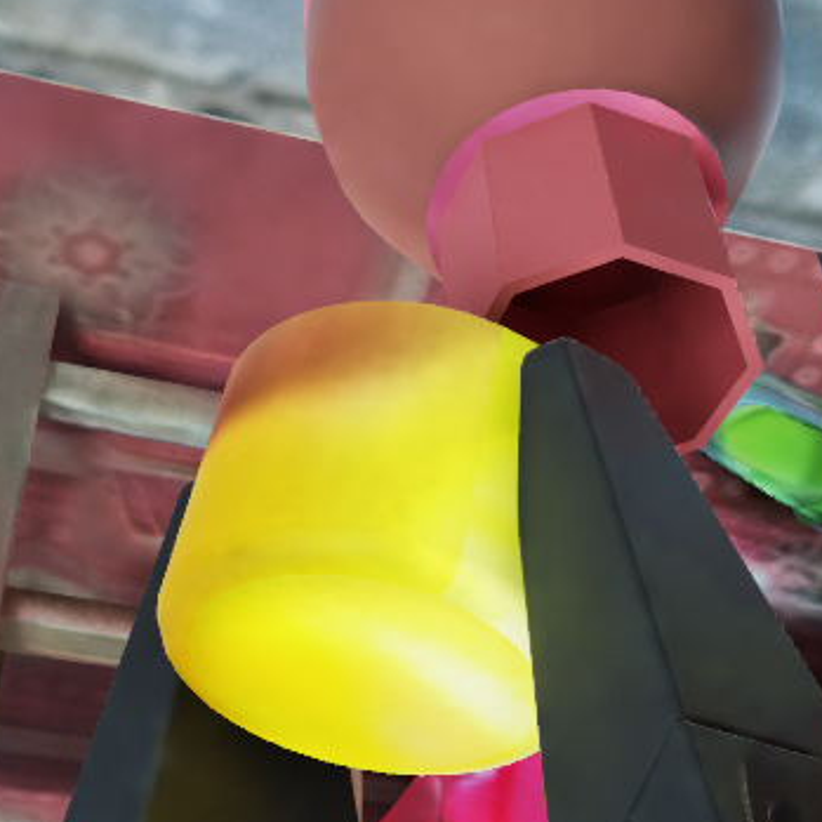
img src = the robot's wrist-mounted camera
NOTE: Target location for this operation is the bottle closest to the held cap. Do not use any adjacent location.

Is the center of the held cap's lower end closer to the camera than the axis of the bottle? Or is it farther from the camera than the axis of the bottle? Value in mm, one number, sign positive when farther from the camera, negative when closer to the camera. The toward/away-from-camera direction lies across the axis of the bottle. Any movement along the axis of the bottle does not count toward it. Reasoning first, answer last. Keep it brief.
Leading end at [418, 421], bottle at [607, 370]
Gap along the axis ≈ 7.5 mm
Pushed straight on, it lands at [414, 366]
Its miss has a component of 31.9 px closer to the camera
Scale that way ≈ 8.18 px/mm
Offset = 31.9 / 8.18 = 3.9 mm
Answer: -3.9

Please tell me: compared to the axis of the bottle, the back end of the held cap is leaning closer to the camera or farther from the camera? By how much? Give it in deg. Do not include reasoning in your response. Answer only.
Farther, 6°

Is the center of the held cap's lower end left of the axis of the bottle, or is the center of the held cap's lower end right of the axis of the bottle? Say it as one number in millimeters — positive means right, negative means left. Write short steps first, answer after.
Leading end at [418, 421], bottle at [607, 370]
Gap along the axis ≈ 7.5 mm
Pushed straight on, it lands at [414, 366]
Its miss has a component of 191.1 px left
Scale that way ≈ 10.93 px/mm
Offset = 191.1 / 10.93 = 17.5 mm
Answer: -17.5

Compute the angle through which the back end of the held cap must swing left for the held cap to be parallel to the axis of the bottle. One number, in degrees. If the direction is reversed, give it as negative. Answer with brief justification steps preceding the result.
Leading end at [418, 421]
20 mm back along its center line: [378, 610]
If it were straight, that would be at [431, 593]
The difference has a component of 56.9 px left
At about 12.52 px/mm, that's 56.9 / 12.52 = 4.5 mm
Its back end leans asin(4.5 / 20) = 13° that way, so its leading end points right
Answer: -13
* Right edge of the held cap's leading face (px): [607, 427]
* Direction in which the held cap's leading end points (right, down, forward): [0.18, -0.76, 0.63]
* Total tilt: 14°
